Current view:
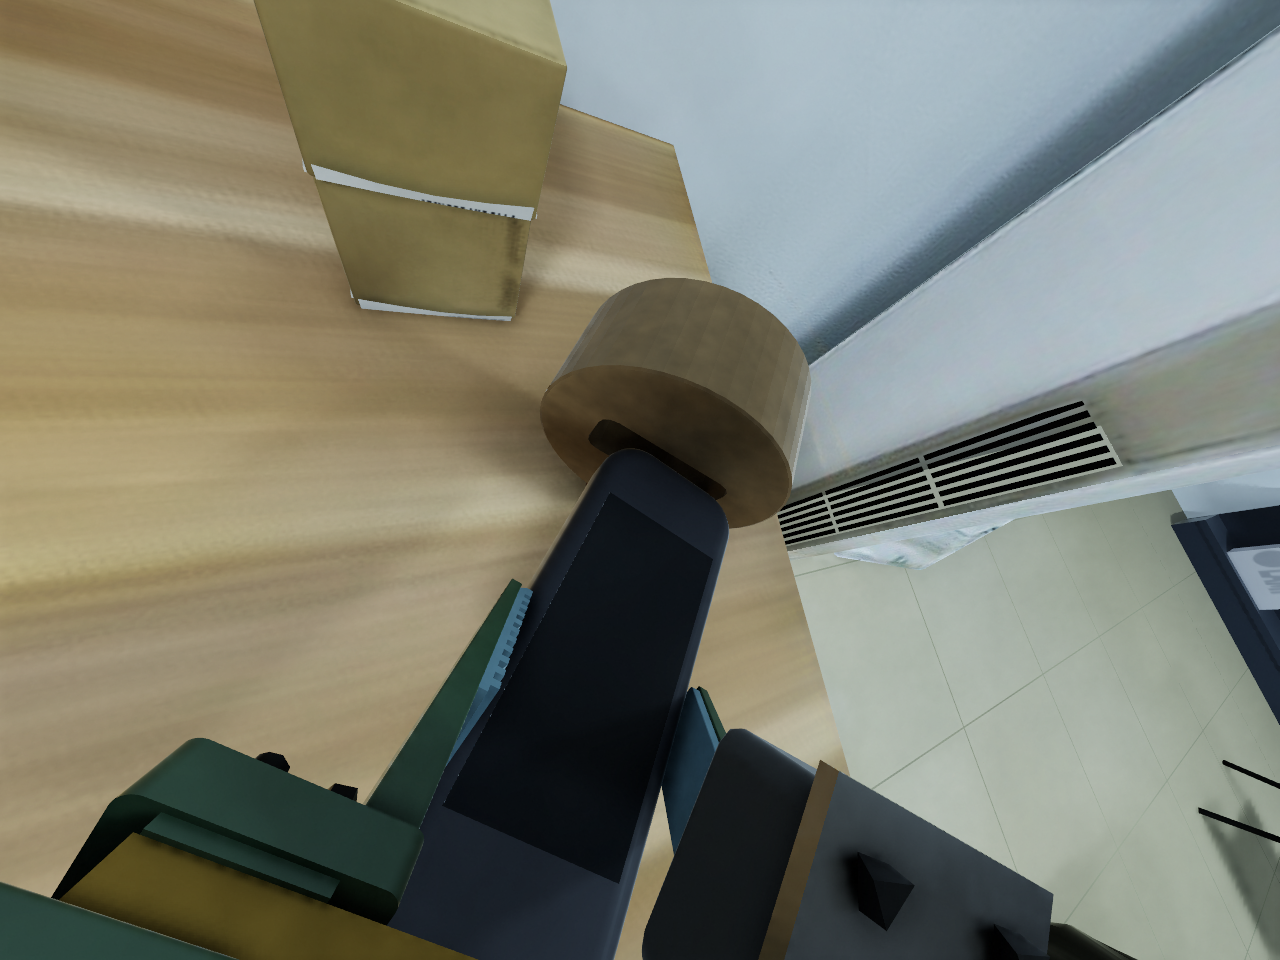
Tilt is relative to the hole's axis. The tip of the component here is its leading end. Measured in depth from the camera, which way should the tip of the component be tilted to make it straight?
Toward the camera

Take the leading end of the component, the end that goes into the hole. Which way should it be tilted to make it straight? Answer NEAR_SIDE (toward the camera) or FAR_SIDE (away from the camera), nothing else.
NEAR_SIDE

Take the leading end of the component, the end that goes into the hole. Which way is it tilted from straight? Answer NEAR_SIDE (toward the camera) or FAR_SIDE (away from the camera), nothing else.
FAR_SIDE

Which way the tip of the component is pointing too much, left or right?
It points too much to the right.

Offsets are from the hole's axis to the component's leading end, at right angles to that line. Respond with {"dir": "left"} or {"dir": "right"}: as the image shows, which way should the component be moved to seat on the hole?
{"dir": "left"}

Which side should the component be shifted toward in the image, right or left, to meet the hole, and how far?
Left, 8.3 mm

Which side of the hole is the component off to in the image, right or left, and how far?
Right, 8.3 mm

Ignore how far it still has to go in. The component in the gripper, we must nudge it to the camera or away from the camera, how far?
To the camera, 1.8 mm.

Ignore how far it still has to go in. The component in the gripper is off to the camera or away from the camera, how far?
Away from the camera, 1.8 mm.
